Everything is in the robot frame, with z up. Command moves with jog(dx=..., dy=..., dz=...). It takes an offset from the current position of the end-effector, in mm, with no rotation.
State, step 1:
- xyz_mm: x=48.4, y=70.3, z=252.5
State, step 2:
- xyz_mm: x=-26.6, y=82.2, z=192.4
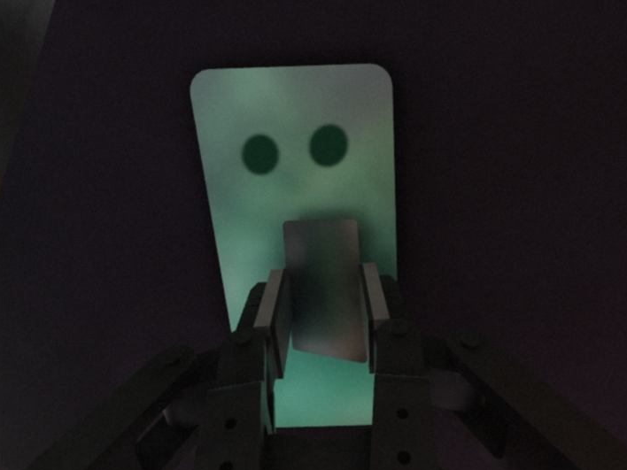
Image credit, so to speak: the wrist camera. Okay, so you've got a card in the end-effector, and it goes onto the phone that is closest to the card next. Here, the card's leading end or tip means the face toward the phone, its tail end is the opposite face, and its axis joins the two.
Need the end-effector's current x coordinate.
-26.6
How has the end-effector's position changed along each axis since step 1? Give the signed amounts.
x=-75.0, y=11.9, z=-60.1
